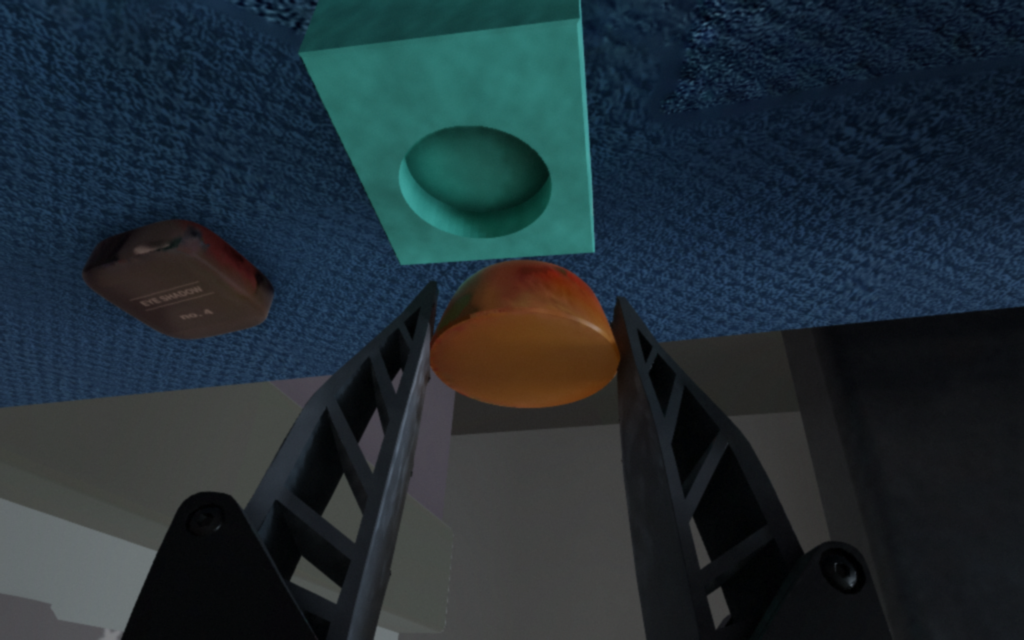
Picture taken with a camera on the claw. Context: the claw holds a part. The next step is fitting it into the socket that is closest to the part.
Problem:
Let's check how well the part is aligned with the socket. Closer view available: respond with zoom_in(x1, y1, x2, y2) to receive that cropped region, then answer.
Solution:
zoom_in(340, 50, 730, 440)
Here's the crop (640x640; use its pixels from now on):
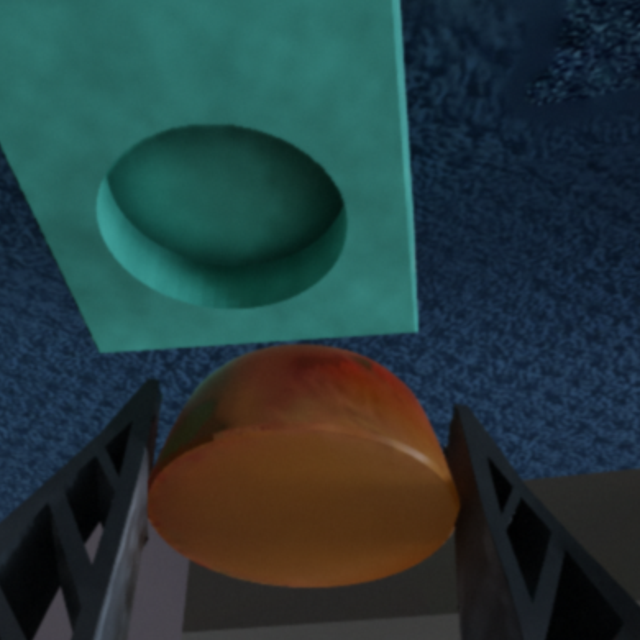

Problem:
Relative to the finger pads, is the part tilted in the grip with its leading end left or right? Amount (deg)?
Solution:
0°

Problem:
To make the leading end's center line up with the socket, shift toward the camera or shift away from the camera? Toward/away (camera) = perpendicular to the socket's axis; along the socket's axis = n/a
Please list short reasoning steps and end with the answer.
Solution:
Leading end at [304, 413], socket at [222, 226]
Gap along the axis ≈ 33.4 mm
Pushed straight in, it lands at [310, 237]
Its miss has a component of 4.4 px away from the camera
Scale that way ≈ 4.71 px/mm
Offset = 4.4 / 4.71 = 0.9 mm
Answer: toward

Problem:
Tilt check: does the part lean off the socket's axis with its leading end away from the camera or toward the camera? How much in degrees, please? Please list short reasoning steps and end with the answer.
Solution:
If it were straight, the part would be seen about 55° from end-on
It's seen about 54° from end-on
Its tail end leans 55 - 54 = 1° toward the camera, so its leading end points away from the camera
Answer: away, 1°

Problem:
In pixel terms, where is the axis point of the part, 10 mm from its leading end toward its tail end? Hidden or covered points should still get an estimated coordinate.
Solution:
[302, 474]

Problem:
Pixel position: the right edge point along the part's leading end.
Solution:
[417, 421]

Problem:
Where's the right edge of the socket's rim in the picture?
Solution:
[346, 235]

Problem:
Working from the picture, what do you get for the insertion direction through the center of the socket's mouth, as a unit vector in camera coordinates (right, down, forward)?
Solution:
[0.04, -0.83, 0.55]

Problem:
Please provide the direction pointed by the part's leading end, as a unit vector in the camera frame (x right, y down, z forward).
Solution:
[0.04, -0.82, 0.57]

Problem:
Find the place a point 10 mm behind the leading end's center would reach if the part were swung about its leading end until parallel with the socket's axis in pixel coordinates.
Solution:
[302, 475]

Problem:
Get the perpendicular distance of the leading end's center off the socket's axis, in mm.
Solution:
13.8 mm
